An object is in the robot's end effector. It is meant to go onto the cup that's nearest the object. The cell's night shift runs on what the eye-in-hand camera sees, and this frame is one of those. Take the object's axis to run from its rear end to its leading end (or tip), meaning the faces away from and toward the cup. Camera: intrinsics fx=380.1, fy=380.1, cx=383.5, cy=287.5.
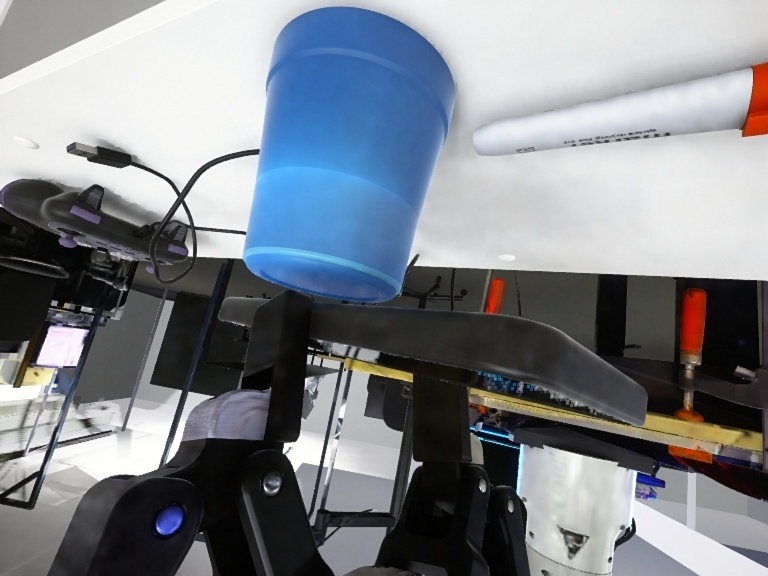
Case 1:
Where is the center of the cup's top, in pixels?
(321, 285)

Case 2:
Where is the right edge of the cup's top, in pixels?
(393, 300)

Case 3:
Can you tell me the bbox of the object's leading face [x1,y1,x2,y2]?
[219, 294, 655, 391]

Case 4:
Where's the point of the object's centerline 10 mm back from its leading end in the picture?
(379, 361)

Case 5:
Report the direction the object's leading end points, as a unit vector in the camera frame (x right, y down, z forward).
[0.26, -0.94, 0.23]

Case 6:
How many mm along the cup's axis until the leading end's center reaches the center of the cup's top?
13.2 mm

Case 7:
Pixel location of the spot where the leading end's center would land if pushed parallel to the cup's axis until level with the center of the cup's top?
(394, 293)

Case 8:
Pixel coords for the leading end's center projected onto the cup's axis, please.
(313, 321)

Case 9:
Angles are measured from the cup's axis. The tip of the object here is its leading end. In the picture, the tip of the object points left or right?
right

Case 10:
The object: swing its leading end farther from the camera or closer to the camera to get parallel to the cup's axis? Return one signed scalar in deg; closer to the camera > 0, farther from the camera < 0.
1

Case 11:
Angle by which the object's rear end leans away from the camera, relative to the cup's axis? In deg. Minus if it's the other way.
-1

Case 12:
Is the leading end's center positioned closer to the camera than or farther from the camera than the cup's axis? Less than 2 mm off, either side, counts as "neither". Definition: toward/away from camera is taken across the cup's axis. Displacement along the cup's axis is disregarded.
Closer

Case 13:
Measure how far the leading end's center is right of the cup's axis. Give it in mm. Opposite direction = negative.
25.9
